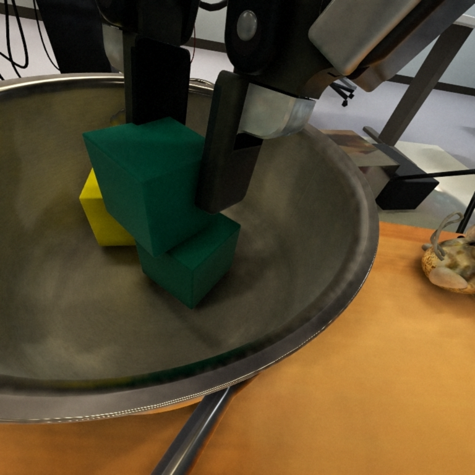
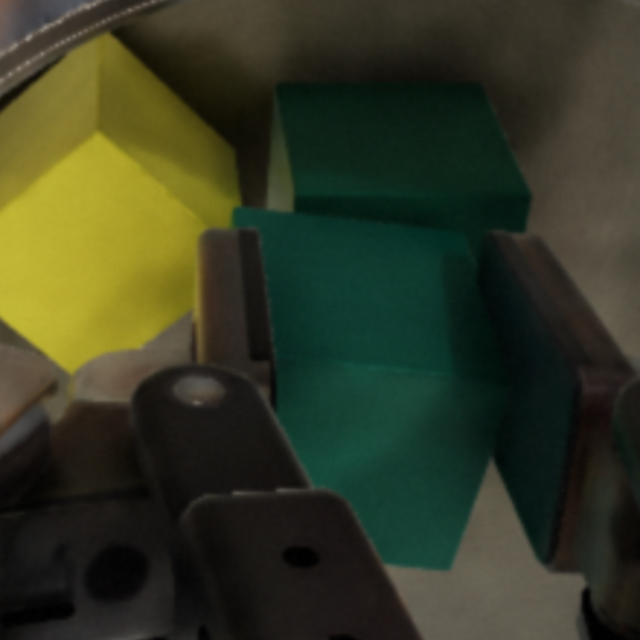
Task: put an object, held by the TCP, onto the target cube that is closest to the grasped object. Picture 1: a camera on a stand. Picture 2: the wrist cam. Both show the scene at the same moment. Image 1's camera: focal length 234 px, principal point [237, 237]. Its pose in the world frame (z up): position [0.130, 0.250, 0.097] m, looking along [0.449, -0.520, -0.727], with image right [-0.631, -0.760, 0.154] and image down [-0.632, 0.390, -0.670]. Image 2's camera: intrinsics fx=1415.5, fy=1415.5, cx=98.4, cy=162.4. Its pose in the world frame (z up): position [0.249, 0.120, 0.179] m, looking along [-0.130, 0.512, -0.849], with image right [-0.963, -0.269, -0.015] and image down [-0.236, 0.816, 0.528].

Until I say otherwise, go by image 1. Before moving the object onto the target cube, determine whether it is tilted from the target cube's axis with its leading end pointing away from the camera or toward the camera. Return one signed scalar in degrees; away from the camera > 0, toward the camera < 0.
0
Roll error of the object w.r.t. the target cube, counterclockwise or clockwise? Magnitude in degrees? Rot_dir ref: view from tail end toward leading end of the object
Clockwise, 7°
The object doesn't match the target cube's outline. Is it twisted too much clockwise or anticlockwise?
clockwise
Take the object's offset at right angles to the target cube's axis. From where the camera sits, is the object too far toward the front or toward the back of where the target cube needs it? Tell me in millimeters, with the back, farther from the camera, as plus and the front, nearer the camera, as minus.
+5 mm
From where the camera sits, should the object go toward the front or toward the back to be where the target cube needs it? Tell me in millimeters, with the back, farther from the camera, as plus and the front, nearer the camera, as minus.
-5 mm
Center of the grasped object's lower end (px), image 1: [164, 216]
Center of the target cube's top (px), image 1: [189, 225]
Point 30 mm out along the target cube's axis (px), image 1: [189, 151]
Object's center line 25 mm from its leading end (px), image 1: [159, 155]
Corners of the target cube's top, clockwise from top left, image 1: [130, 226], [186, 191], [242, 224], [192, 271]
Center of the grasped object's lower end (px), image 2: [324, 310]
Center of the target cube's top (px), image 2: [402, 289]
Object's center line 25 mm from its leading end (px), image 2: [350, 443]
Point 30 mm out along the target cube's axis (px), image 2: [447, 453]
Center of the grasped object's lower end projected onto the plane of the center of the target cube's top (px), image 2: [324, 307]
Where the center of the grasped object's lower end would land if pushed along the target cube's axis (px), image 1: [164, 217]
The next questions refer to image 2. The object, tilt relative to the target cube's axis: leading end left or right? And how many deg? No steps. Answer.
0°
